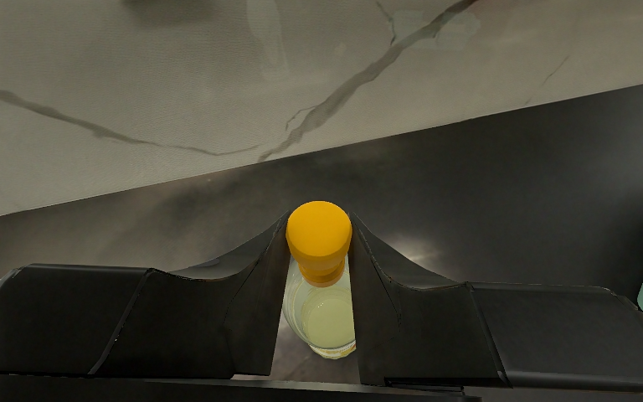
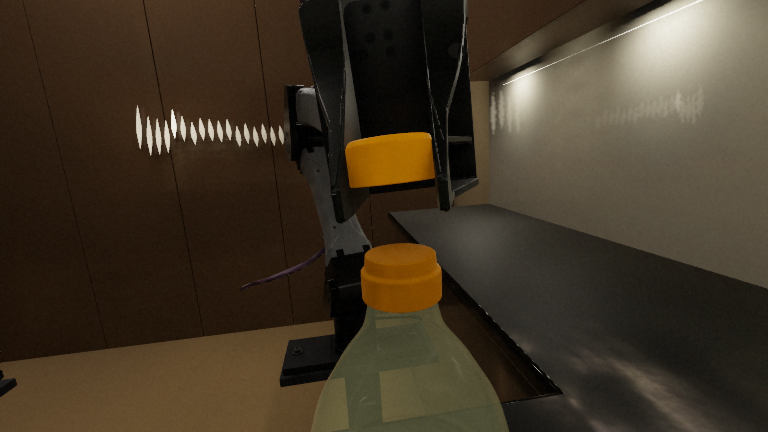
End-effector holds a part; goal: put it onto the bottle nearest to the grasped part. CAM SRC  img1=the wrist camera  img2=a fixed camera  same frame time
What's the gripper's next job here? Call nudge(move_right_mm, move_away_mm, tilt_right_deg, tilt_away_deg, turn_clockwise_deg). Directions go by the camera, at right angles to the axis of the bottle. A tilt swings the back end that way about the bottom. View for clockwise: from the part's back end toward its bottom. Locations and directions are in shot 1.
nudge(-0.6, 3.4, -3, 3, 0)
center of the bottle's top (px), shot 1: (320, 254)
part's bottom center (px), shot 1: (319, 240)
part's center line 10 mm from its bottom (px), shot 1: (318, 232)
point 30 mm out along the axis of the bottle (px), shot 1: (316, 231)
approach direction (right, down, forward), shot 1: [0.07, 0.59, 0.81]
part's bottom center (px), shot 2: (393, 182)
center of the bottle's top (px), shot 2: (399, 252)
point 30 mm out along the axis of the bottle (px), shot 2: (395, 173)
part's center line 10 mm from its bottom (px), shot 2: (390, 155)
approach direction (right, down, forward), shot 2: [0.06, 0.98, 0.19]
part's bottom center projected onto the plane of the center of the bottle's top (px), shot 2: (397, 249)
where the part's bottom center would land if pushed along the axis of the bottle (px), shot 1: (322, 259)
